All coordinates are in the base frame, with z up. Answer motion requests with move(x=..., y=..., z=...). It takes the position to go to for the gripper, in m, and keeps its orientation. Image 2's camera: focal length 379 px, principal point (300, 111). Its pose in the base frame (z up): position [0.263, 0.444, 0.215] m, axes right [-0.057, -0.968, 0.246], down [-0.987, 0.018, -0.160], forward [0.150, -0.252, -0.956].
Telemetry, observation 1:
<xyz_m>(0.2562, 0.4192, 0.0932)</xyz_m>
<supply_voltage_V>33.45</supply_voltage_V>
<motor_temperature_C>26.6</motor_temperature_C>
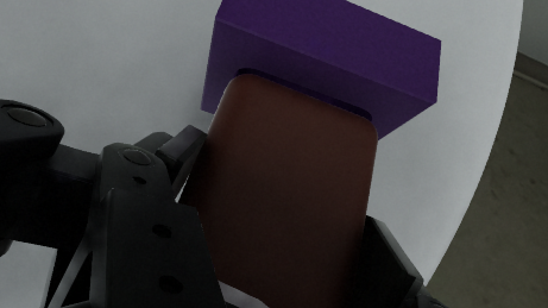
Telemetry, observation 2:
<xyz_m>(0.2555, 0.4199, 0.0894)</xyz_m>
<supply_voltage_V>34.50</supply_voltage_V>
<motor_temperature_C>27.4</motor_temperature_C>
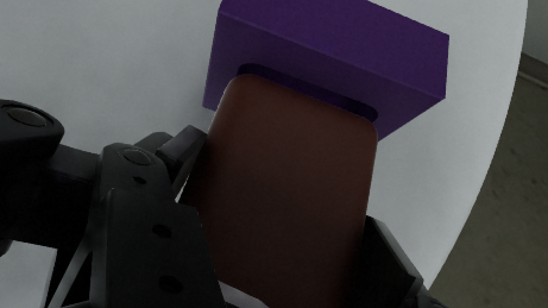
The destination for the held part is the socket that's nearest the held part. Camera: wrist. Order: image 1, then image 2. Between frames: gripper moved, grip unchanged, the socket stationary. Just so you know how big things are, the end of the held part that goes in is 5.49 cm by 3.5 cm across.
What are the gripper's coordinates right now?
(0.2555, 0.4199, 0.0894)
